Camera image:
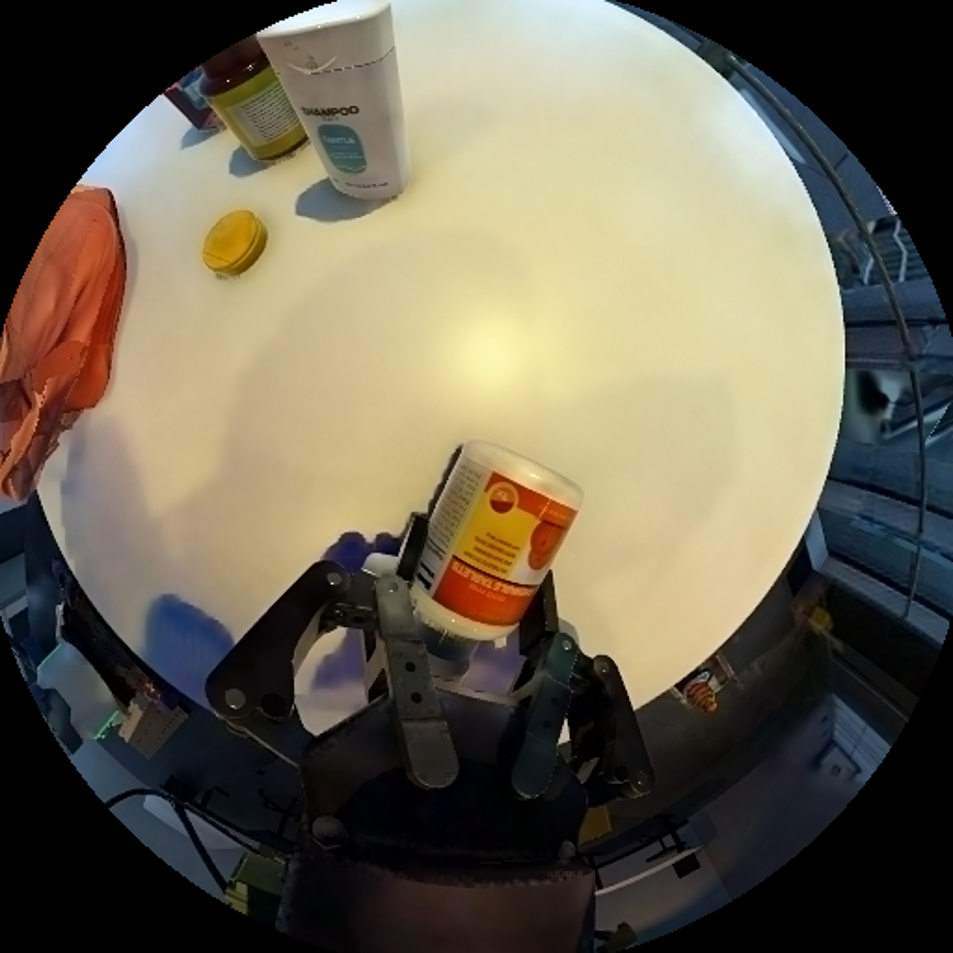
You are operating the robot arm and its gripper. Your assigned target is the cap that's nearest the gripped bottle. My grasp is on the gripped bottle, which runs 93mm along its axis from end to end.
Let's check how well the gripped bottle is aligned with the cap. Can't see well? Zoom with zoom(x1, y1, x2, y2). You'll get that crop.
zoom(280, 340, 700, 760)
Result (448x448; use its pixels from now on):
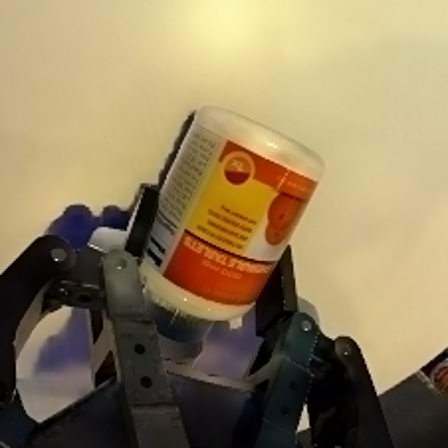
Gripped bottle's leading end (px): (172, 317)
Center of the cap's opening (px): (165, 333)
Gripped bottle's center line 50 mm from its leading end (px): (221, 223)
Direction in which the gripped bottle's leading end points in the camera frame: [-0.43, 0.90, 0.06]
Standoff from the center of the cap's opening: 0.0181 m
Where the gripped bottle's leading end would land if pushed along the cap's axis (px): (161, 345)
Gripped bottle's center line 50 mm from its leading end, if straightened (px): (209, 222)
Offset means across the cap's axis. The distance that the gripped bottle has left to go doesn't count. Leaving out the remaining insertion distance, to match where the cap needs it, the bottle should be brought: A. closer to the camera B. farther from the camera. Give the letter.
B
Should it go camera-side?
No.
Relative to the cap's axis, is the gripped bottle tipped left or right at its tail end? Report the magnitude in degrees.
Right, 5 deg
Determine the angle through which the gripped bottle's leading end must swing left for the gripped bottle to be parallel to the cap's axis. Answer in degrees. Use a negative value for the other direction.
-5
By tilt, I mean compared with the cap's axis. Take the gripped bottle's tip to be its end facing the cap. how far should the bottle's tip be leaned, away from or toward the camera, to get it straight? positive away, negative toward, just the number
+6°
